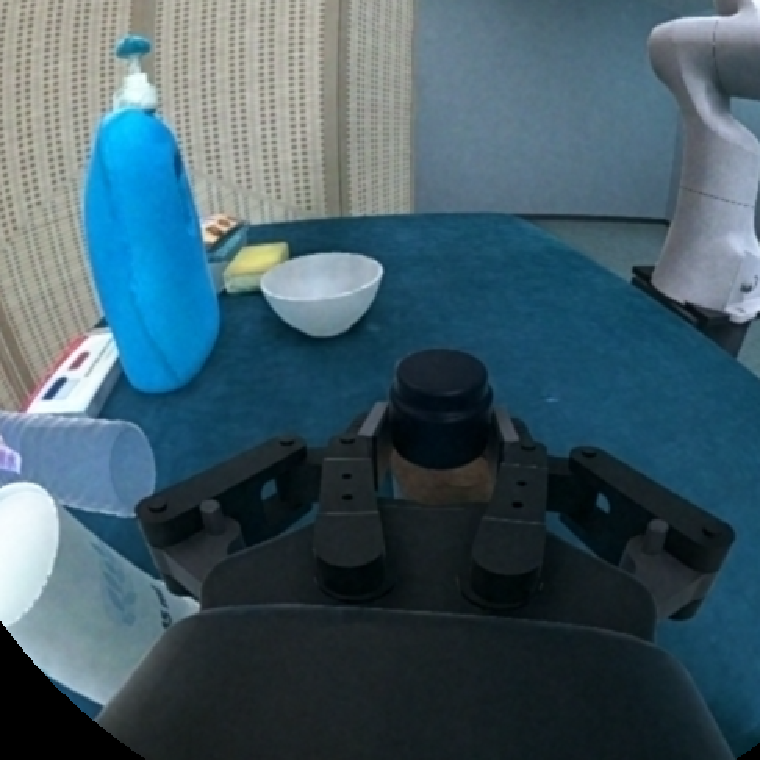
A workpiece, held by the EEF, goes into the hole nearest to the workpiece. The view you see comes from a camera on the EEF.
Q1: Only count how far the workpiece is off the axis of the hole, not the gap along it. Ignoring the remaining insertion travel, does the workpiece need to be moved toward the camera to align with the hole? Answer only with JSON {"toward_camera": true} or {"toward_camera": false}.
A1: {"toward_camera": false}
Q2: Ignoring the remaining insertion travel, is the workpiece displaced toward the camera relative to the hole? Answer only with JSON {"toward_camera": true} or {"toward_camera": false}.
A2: {"toward_camera": true}
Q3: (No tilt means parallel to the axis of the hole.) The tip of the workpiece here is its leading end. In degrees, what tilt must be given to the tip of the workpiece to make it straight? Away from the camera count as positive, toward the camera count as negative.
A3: +7°
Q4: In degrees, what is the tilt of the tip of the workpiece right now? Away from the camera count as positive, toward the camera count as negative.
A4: -7°
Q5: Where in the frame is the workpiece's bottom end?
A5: (439, 439)
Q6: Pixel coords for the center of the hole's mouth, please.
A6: (462, 454)
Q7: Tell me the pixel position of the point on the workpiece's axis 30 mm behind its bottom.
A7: (441, 378)
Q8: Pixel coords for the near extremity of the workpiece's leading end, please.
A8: (435, 472)
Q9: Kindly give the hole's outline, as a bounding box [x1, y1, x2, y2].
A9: [422, 427, 502, 486]
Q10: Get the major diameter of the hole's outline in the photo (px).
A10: 80 px
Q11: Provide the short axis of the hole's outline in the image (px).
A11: 59 px
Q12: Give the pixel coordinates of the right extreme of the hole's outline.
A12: (502, 456)
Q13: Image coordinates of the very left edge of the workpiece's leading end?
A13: (392, 435)
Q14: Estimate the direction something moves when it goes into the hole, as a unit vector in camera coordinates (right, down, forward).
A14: [-0.02, 0.90, 0.44]
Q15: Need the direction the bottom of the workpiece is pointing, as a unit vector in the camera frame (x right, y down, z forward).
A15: [-0.03, 0.94, 0.33]
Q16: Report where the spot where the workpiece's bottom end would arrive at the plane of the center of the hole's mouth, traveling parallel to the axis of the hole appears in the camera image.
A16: (438, 484)
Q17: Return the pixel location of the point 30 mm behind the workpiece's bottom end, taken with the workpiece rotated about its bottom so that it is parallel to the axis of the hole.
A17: (441, 383)
